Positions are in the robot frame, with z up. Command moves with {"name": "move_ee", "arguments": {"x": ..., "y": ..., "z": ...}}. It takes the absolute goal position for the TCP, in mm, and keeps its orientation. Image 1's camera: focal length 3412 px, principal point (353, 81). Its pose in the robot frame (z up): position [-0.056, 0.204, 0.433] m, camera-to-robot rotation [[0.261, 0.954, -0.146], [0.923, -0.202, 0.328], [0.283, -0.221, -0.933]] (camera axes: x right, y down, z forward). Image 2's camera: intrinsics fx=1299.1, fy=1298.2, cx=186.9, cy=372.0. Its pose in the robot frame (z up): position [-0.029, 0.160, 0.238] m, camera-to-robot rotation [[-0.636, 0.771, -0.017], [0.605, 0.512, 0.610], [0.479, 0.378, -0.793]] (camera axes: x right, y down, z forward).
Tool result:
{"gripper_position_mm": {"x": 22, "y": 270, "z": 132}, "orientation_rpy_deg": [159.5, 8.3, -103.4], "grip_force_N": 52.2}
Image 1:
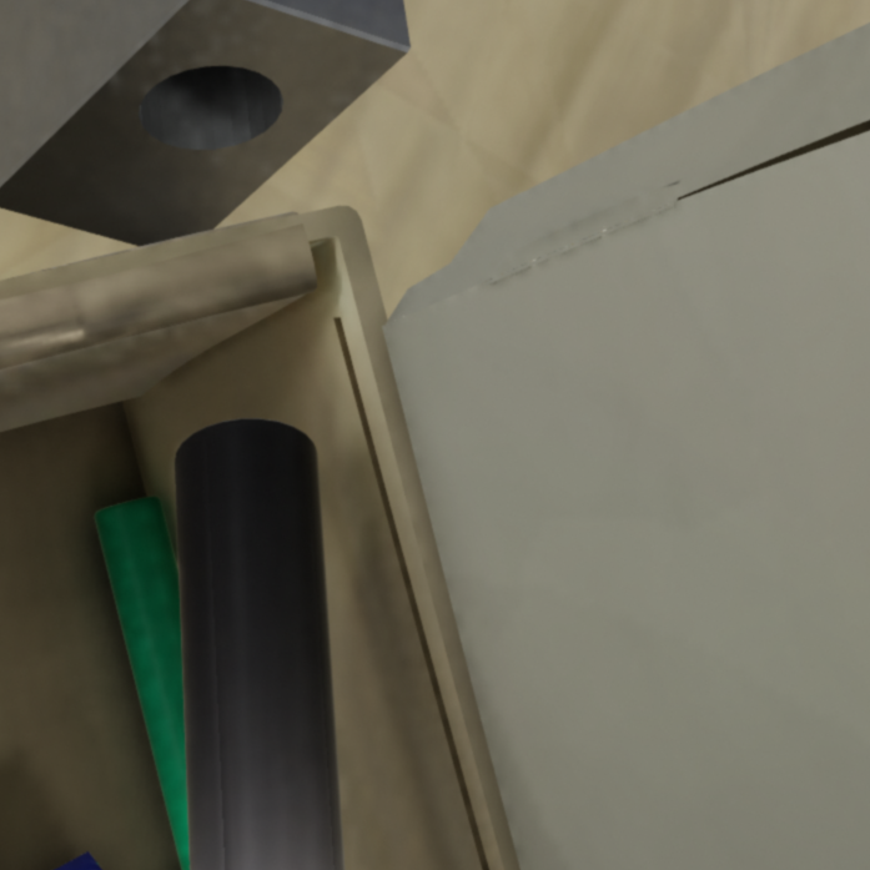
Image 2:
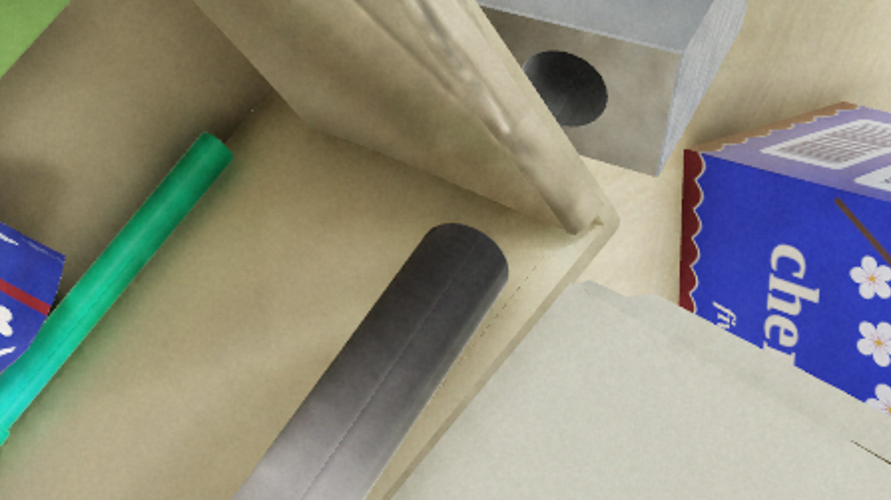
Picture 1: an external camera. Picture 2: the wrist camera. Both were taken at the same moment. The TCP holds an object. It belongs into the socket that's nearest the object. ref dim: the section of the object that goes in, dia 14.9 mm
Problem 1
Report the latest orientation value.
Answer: [159.5, 8.3, -103.4]
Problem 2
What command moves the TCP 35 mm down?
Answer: {"name": "move_ee", "arguments": {"x": 22, "y": 270, "z": 97}}
